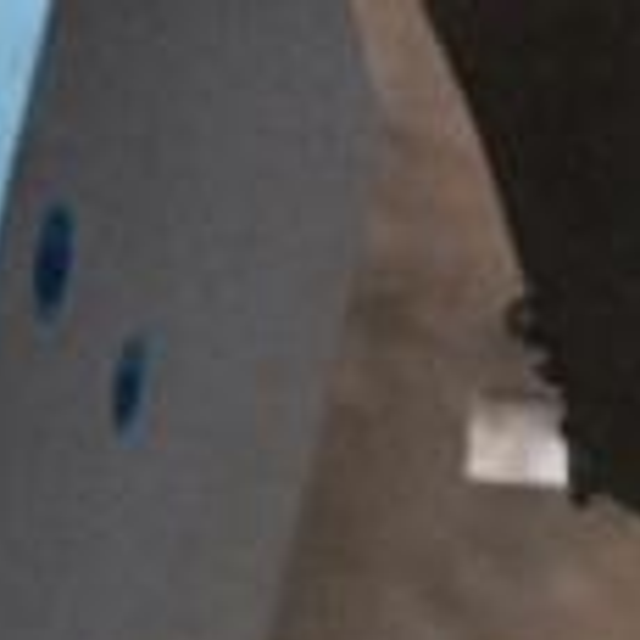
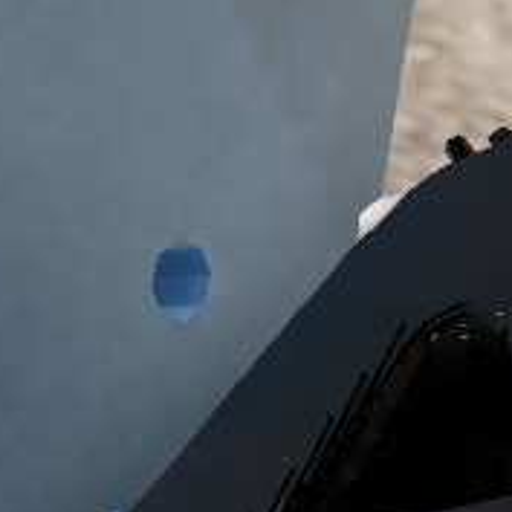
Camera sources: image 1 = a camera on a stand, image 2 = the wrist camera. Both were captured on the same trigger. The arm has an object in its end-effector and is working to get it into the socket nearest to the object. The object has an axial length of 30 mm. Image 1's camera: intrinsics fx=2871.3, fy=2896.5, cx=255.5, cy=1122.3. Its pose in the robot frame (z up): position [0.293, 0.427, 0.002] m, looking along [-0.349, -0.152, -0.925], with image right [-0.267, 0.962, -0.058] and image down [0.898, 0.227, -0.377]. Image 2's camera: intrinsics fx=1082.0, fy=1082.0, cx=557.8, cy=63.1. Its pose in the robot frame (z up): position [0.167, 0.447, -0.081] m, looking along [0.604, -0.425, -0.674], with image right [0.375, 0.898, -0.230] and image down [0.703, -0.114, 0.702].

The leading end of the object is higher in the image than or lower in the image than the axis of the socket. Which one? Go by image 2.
higher

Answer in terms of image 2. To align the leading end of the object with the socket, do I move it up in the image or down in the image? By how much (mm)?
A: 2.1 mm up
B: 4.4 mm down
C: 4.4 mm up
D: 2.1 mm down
D

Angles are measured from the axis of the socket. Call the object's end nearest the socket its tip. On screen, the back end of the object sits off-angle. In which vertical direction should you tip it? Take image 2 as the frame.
Down

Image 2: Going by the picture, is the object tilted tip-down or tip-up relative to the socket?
tip-down

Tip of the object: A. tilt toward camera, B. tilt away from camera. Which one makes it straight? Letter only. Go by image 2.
A

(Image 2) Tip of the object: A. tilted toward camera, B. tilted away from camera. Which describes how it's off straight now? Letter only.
B
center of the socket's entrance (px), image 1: (129, 380)
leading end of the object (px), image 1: (468, 431)
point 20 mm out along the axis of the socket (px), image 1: (525, 459)
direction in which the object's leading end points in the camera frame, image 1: [-0.99, -0.10, 0.08]
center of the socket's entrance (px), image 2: (182, 280)
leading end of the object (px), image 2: (379, 238)
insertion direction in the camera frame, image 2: [-0.90, 0.11, 0.43]
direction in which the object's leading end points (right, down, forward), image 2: [-0.84, 0.23, 0.49]
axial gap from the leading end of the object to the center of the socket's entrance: 16.8 mm
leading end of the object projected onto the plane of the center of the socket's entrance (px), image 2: (175, 249)
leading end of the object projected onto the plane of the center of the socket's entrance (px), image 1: (141, 366)

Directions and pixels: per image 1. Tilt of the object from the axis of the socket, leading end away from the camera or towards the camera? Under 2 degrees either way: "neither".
towards
